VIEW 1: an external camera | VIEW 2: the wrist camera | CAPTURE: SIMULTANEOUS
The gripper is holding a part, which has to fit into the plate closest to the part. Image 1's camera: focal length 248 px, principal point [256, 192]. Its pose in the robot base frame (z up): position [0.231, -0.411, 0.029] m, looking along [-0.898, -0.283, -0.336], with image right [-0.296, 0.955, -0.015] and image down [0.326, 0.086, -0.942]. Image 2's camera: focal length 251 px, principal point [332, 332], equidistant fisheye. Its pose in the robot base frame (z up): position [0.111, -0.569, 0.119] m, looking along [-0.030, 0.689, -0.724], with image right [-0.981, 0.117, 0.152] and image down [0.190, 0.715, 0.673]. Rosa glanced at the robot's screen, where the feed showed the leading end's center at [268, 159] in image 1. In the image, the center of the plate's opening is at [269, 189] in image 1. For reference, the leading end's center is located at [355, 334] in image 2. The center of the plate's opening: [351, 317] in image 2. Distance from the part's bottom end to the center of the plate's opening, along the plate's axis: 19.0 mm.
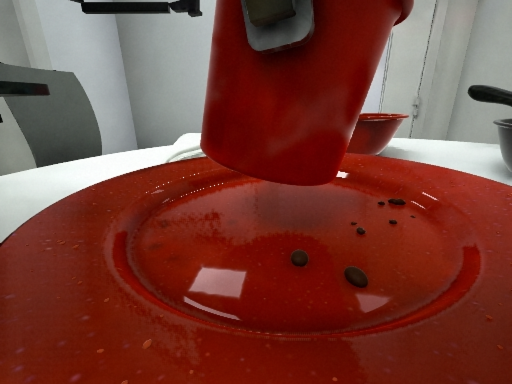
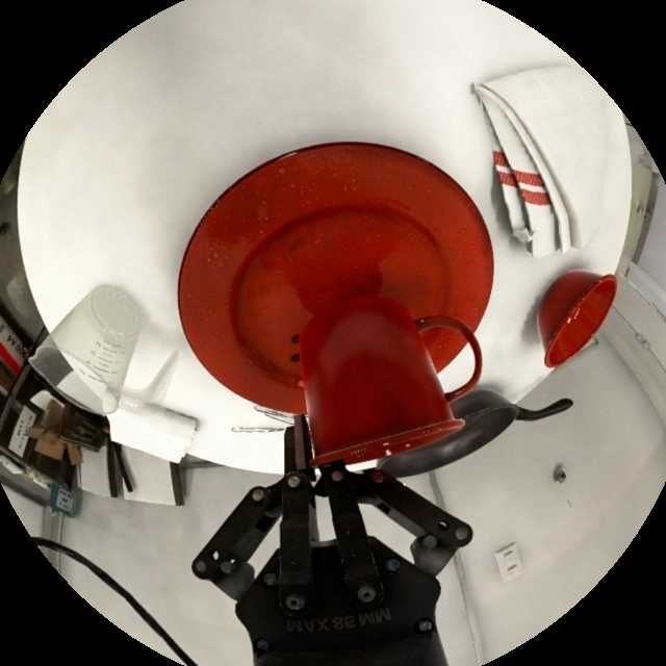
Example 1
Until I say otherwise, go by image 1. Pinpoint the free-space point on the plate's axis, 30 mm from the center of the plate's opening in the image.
[269, 140]
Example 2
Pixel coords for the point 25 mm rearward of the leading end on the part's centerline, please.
[278, 116]
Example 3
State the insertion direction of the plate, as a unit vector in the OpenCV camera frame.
[0.02, 0.94, 0.34]
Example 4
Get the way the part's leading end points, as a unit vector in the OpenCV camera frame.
[-0.21, 0.90, 0.38]
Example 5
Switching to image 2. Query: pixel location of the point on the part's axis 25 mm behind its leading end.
[364, 366]
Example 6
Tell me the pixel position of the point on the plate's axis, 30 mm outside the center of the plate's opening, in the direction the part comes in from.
[360, 346]
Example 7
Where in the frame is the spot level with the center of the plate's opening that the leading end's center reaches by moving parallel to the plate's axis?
[350, 317]
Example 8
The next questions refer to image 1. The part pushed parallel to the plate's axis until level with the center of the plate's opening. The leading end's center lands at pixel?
[267, 190]
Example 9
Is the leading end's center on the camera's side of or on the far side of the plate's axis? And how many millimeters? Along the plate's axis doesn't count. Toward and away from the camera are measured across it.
0 mm
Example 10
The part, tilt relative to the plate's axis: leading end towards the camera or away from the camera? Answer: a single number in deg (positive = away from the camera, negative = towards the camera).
+2.6
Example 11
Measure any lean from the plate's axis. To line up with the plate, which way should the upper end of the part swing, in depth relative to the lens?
Away from the lens
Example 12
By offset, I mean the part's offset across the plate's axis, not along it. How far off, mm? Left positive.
1 mm
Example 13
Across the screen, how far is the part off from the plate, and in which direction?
1 mm to the left
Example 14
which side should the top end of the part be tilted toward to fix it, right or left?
left
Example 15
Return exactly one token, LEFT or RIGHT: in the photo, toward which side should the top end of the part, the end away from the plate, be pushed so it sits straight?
LEFT
